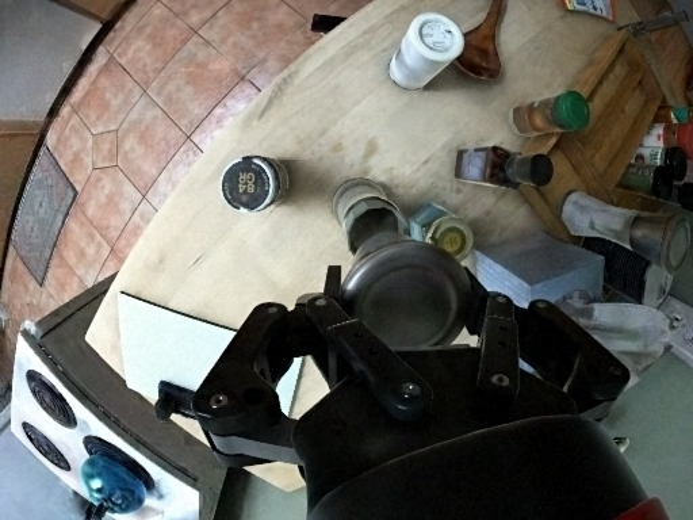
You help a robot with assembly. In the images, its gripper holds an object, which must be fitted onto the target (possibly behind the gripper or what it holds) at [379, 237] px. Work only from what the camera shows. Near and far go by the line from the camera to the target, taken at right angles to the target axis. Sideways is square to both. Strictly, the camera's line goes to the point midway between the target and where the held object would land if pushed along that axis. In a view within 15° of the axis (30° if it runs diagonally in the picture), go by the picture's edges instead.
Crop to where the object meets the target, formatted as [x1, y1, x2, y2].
[310, 190, 490, 370]
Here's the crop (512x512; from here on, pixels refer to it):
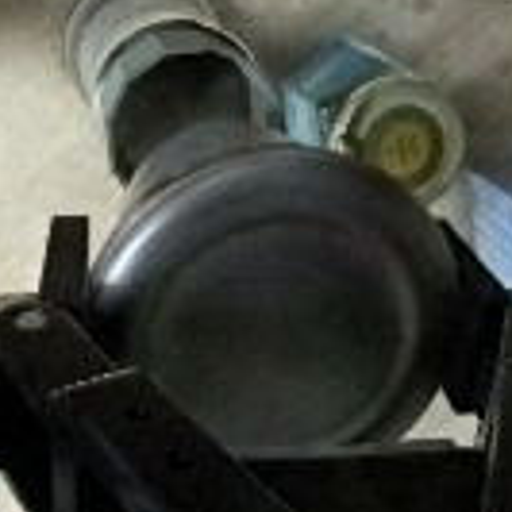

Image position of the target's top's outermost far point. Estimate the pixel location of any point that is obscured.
[240, 213]

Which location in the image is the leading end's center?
[227, 223]

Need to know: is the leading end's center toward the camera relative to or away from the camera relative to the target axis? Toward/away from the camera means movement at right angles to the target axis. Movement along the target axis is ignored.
Away

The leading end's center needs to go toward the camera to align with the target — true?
Yes

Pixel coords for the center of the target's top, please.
[197, 136]

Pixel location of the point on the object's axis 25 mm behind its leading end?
[244, 264]

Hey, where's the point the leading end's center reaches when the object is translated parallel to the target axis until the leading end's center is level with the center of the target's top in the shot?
[219, 210]

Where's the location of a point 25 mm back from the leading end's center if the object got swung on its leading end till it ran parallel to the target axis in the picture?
[247, 263]

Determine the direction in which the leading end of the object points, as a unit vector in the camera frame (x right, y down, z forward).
[-0.01, -0.30, 0.96]
